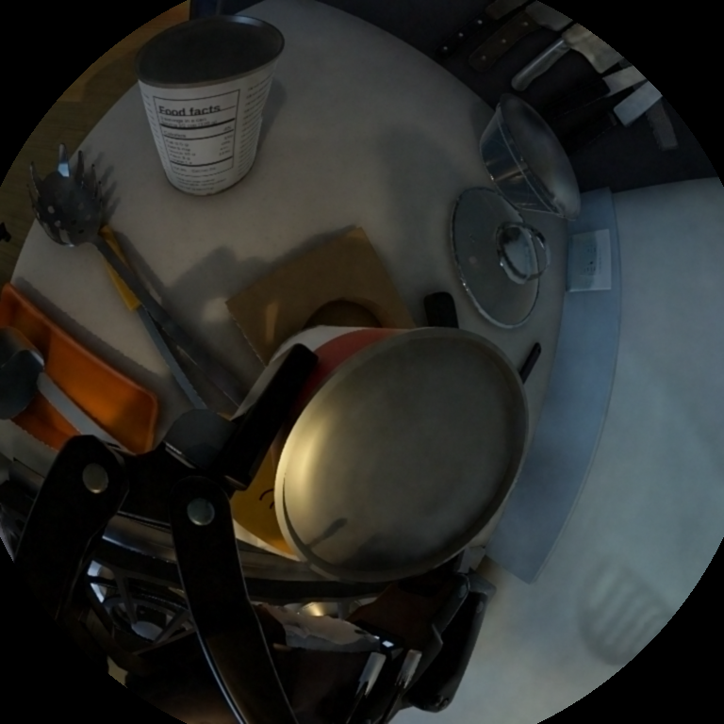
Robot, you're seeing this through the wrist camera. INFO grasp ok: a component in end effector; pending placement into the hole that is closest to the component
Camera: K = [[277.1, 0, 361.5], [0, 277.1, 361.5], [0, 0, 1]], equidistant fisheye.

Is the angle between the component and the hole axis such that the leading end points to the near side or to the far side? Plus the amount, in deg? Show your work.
Leading end at (327,388)
50 mm back along its center line: (353,412)
If it were straight, that would be at (361,406)
The difference has a component of 5.7 px to the near side
At about 2.03 px/mm, that's 5.7 / 2.03 = 2.8 mm
Its tail end leans asin(2.8 / 50) = 3° that way, so its leading end points to the far side
So: far side, 3°

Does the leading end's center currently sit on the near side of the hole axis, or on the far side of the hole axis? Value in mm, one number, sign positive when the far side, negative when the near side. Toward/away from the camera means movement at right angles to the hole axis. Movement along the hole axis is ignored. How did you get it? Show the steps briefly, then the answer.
Leading end at (327,388), hole at (353,353)
Gap along the axis ≈ 11.6 mm
Pushed straight in, it lands at (321,384)
Its miss has a component of 21.5 px to the near side
Scale that way ≈ 1.43 px/mm
Offset = 21.5 / 1.43 = 15.0 mm
So: -15.0

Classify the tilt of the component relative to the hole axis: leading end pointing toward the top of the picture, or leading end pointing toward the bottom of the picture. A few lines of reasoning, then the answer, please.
Leading end at (327,388)
50 mm back along its center line: (353,412)
If it were straight, that would be at (361,406)
The difference has a component of 7.5 px toward the bottom of the picture
At about 2.25 px/mm, that's 7.5 / 2.25 = 3.3 mm
Its tail end leans asin(3.3 / 50) = 4° that way, so its leading end points toward the top of the picture
So: up

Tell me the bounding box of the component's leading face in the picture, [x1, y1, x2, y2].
[264, 325, 384, 445]

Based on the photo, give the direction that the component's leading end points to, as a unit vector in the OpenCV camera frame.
[-0.35, -0.13, 0.93]

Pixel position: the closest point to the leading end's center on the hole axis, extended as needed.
(361,354)

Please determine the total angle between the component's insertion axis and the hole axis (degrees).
5°
